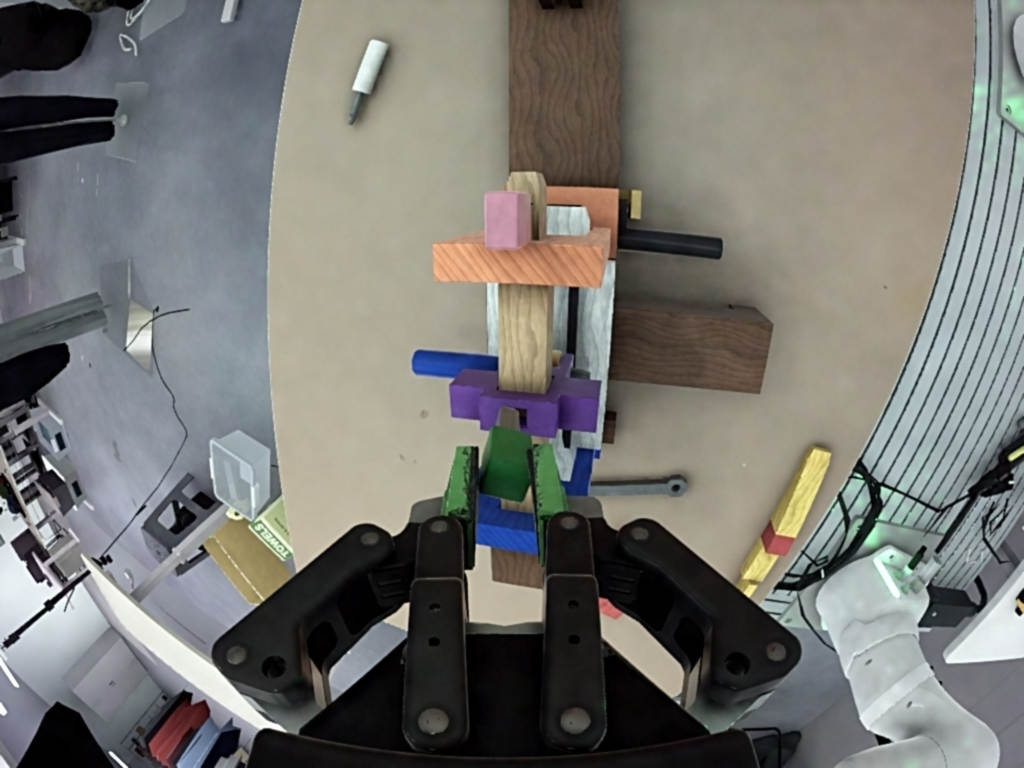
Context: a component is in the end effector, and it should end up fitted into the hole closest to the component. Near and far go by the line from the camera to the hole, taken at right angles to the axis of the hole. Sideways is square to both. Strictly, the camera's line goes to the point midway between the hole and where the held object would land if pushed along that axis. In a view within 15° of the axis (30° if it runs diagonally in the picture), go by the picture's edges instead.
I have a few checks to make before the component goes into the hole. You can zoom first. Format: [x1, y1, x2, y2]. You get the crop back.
[450, 360, 560, 470]
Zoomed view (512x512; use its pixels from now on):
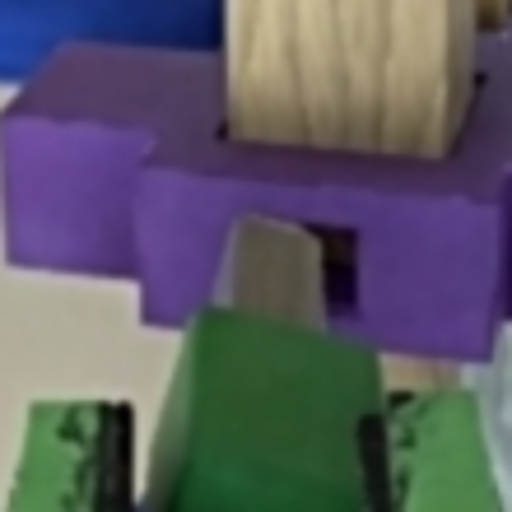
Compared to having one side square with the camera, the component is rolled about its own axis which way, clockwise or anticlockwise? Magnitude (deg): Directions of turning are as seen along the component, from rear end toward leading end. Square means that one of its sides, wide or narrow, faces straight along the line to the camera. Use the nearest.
16° clockwise
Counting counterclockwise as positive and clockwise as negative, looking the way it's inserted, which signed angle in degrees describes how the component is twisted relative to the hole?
-17°
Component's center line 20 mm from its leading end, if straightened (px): [208, 347]
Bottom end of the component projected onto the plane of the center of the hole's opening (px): [290, 199]
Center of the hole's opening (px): [312, 267]
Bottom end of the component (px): [266, 242]
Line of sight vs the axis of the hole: 30°
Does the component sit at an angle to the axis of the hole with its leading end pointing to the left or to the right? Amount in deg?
13° left
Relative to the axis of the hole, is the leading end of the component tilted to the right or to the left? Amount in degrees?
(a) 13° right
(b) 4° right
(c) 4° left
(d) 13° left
d
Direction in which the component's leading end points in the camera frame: [-0.01, -0.40, 0.92]
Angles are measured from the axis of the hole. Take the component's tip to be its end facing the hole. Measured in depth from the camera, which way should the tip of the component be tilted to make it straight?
Toward the camera
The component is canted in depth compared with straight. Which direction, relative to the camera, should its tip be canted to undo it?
Toward the camera
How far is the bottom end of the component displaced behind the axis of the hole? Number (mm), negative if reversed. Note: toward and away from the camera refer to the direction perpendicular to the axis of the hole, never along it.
-5.6
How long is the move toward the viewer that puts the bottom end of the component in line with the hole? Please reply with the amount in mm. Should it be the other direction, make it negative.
-5.6
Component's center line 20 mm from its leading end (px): [265, 349]
